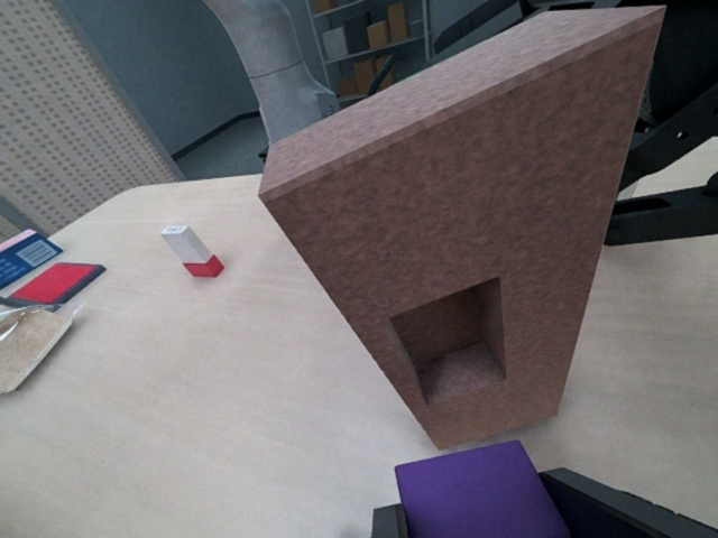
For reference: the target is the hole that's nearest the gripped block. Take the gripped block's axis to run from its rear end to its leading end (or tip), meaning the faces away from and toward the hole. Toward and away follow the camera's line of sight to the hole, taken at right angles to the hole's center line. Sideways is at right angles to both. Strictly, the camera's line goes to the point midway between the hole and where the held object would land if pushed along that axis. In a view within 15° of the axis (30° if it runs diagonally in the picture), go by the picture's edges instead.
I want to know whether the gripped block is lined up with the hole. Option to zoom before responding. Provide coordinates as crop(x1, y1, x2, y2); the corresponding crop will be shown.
crop(230, 158, 610, 538)
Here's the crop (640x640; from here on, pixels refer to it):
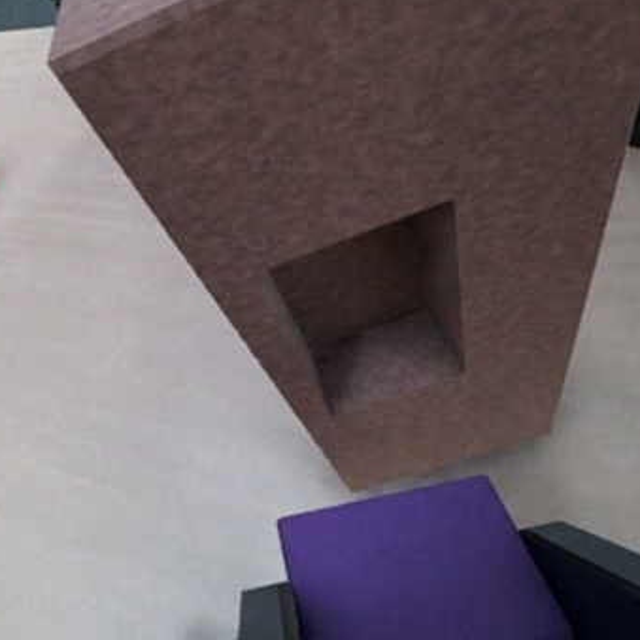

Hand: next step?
Swing the gripped block's rear end 7° away from the camera, pivoting on its leading end. Twist it 13° counterclockwise, as seen from its rear end. Shift the gripped block 16.7 mm right and 22.0 mm towards the camera. Then slide it straight in.

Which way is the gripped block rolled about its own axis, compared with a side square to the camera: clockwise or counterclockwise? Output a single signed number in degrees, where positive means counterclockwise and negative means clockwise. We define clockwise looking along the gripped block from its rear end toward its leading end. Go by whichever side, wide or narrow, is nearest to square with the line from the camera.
-8

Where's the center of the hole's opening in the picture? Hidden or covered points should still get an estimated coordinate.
(378, 333)

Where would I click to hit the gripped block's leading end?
(375, 570)

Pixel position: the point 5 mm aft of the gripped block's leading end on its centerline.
(386, 605)

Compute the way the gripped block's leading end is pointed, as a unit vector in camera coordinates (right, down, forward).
[-0.12, -0.55, 0.82]

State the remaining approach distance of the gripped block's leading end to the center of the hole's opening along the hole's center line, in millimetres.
31.4 mm

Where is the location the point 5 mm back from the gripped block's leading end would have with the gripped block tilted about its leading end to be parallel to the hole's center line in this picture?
(386, 605)

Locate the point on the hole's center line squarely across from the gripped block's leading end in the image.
(464, 517)

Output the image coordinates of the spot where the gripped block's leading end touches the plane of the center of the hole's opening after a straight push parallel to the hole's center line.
(320, 402)
